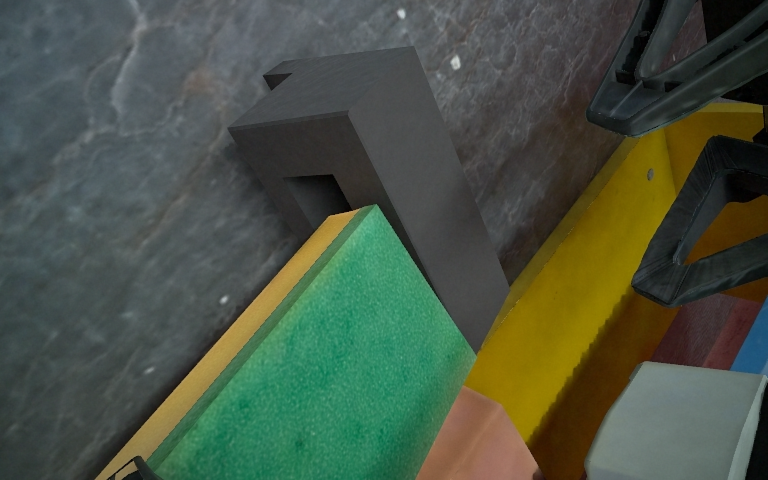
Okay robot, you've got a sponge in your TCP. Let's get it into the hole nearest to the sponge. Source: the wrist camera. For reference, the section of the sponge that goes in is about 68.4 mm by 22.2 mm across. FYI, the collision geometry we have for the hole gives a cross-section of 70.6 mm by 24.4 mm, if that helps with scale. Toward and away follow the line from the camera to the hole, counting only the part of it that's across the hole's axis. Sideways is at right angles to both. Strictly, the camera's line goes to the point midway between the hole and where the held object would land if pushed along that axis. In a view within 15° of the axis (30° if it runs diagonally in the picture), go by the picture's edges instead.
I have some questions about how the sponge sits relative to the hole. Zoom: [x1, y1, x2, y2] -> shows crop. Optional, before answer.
[220, 40, 660, 480]
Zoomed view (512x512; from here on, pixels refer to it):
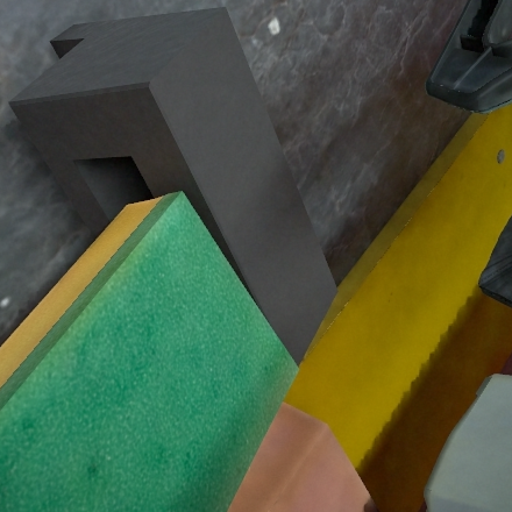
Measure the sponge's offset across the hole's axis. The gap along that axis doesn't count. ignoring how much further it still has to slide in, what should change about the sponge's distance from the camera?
make it farther
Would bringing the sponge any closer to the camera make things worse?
Yes
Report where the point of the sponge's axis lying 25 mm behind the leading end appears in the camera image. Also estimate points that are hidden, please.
[173, 353]
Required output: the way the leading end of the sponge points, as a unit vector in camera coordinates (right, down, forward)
[0.49, -0.65, 0.59]
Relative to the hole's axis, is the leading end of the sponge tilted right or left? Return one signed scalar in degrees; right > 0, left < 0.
-0.1
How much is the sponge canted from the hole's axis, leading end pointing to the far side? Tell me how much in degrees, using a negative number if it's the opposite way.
2.1
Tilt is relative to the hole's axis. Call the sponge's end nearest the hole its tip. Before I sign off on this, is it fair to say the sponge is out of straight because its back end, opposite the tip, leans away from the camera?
No
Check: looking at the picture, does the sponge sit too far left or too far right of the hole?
Too far right
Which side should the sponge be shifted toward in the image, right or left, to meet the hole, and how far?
Left, 21 mm
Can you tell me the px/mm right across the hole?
3.3
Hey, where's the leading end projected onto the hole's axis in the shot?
[148, 258]
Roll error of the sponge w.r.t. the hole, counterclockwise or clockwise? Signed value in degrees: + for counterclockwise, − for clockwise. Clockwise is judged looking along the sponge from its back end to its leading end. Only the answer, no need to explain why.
9.6
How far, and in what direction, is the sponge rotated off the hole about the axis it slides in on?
9.6 degrees counterclockwise
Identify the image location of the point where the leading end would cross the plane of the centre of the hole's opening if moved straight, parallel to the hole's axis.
[222, 279]
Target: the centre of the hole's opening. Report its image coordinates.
[154, 251]
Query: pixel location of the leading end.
[217, 288]
